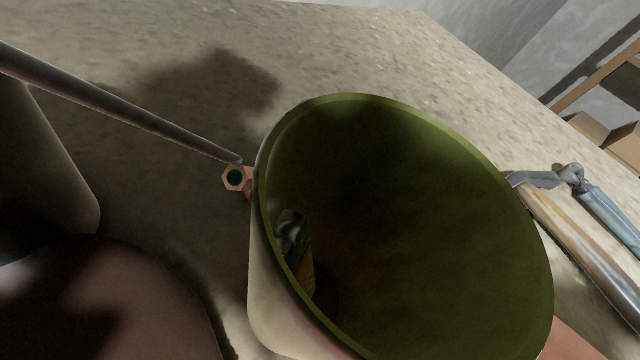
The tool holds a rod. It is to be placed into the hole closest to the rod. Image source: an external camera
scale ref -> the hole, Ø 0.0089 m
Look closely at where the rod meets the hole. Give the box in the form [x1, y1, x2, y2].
[190, 120, 290, 220]
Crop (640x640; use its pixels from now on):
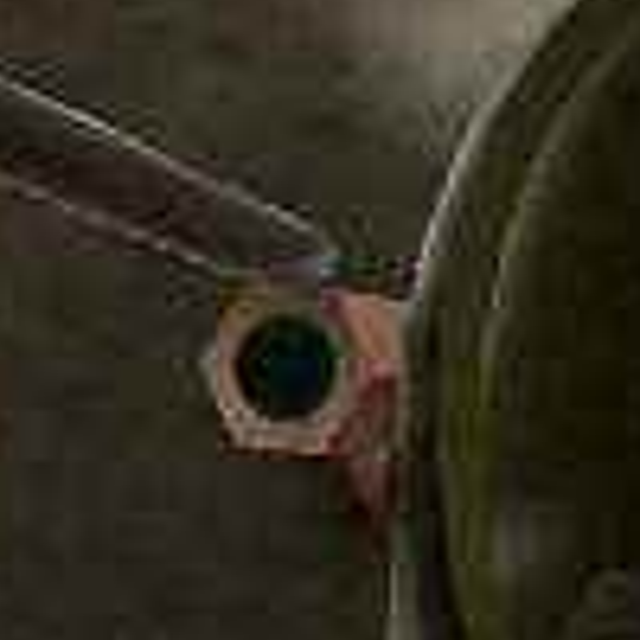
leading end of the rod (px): [309, 266]

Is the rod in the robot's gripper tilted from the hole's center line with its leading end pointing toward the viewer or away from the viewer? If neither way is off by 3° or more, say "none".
toward

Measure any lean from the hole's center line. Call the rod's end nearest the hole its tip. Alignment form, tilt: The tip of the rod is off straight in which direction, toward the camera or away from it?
The tip is off straight by 8° toward the camera.

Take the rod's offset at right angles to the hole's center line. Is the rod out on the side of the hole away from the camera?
No

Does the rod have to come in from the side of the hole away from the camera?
No
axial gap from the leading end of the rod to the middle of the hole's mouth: 0.0019 m

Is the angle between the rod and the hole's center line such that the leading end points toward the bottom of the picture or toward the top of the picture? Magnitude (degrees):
down, 8°

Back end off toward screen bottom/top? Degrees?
Toward screen top, 8°
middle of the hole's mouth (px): [285, 368]
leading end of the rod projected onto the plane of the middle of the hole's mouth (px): [319, 268]
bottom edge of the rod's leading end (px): [301, 301]
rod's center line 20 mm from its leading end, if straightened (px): [183, 240]
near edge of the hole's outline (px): [333, 375]
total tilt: 12°
